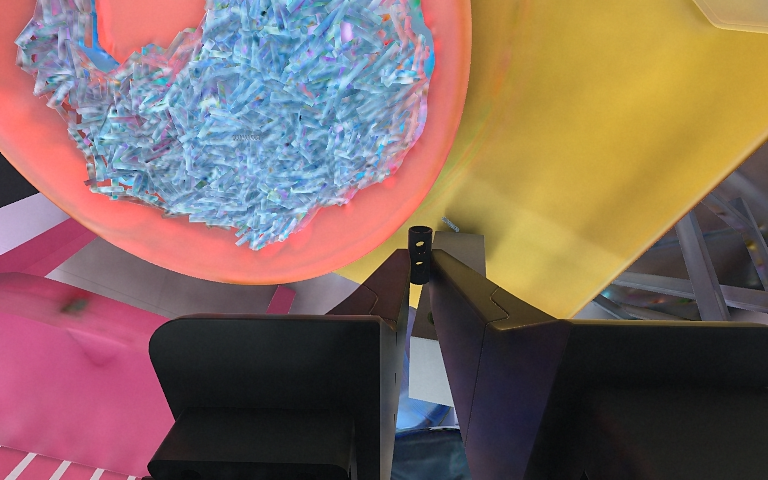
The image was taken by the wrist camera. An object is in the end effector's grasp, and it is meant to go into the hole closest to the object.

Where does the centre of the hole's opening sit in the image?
[441, 318]
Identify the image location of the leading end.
[418, 280]
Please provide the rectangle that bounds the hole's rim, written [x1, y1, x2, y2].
[429, 309, 453, 327]
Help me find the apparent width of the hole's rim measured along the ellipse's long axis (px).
25 px
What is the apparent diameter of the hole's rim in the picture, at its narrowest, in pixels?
17 px
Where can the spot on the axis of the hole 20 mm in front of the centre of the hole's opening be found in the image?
[445, 275]
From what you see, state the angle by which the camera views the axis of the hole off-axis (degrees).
48°
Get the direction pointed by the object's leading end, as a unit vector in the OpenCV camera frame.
[0.00, 0.93, 0.36]
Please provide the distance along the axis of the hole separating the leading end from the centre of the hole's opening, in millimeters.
20.3 mm
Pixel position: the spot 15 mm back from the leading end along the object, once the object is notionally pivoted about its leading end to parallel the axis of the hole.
[419, 242]
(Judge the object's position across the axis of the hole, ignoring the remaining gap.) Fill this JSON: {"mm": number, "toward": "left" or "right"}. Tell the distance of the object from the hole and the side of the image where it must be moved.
{"mm": 9.1, "toward": "right"}
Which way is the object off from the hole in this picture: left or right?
left
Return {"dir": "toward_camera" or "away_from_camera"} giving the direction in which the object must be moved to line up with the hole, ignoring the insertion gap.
{"dir": "away_from_camera"}
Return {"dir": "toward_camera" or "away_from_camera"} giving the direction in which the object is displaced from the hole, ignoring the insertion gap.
{"dir": "toward_camera"}
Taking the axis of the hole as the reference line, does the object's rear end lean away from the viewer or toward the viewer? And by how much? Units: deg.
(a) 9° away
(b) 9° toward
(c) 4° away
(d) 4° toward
a
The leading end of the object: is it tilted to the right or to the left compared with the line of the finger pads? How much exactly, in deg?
0°
